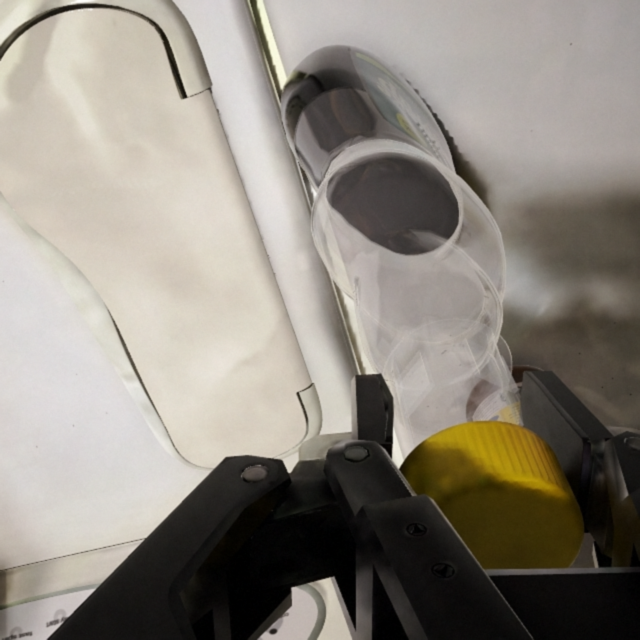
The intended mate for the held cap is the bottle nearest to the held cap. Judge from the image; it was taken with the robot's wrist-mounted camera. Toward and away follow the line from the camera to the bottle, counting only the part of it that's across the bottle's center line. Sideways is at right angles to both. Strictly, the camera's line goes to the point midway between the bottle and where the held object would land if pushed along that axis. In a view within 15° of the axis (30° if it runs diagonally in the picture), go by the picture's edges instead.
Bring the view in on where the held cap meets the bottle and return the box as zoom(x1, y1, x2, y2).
zoom(310, 310, 640, 640)
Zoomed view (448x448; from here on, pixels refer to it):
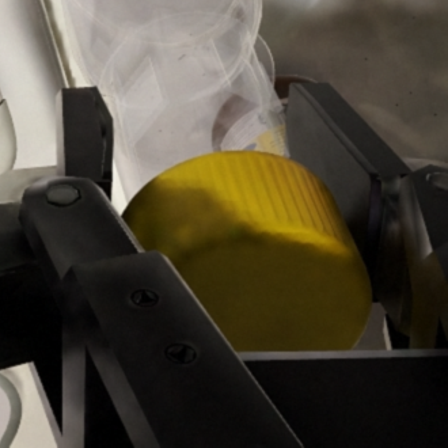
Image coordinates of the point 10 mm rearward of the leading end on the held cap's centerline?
(240, 286)
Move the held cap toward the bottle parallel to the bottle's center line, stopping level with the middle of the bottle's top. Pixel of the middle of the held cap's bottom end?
(198, 153)
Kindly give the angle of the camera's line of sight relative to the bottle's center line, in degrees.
44°
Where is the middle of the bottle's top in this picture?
(208, 151)
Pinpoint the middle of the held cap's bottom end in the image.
(225, 238)
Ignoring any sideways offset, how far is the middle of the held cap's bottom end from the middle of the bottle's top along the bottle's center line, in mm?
19.5 mm
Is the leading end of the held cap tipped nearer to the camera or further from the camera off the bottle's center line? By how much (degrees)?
Further, 4°
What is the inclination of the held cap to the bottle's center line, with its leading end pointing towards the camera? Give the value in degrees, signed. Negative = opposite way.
-4
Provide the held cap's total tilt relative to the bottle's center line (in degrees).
4°
